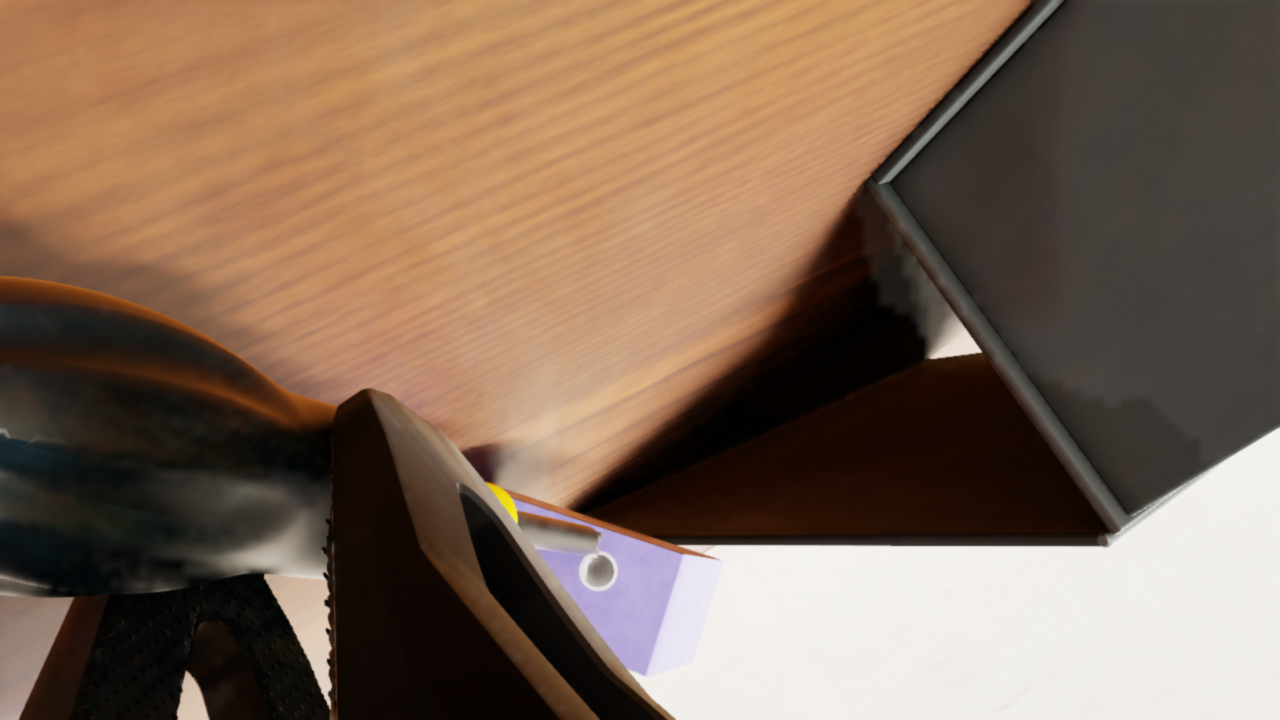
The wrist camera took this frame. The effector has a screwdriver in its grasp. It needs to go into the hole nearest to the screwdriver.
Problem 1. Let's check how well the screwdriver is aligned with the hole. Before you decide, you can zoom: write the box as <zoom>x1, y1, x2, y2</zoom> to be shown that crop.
<zoom>510, 450, 680, 620</zoom>
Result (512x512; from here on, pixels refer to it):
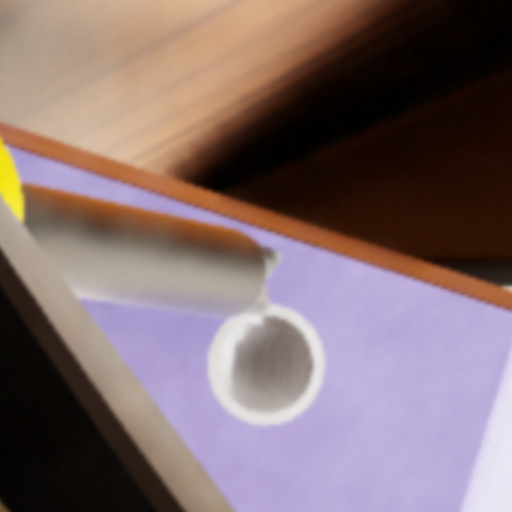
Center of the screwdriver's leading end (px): (258, 279)
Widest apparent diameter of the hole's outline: 98 px
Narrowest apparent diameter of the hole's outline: 94 px
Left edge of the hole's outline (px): (218, 364)
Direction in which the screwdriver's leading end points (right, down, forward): [0.29, 0.20, 0.94]
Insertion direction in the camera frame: [0.21, 0.18, 0.96]
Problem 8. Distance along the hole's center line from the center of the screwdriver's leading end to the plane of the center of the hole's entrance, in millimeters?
Unclear from nearly end-on: about 4 to 29 mm. A side view would help.
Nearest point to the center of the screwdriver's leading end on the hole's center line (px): (177, 358)
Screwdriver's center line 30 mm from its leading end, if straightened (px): (109, 256)
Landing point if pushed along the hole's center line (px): (340, 292)
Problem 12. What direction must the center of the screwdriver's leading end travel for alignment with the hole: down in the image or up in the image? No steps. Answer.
Down
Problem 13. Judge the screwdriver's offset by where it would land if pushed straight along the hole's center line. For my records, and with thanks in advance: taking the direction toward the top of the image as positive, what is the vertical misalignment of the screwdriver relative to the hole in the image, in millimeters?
+4.3 mm
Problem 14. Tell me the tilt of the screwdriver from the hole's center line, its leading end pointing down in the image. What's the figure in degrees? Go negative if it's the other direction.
1
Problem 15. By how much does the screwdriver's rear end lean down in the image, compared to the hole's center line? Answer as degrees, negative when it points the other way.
-1
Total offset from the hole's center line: 6.3 mm
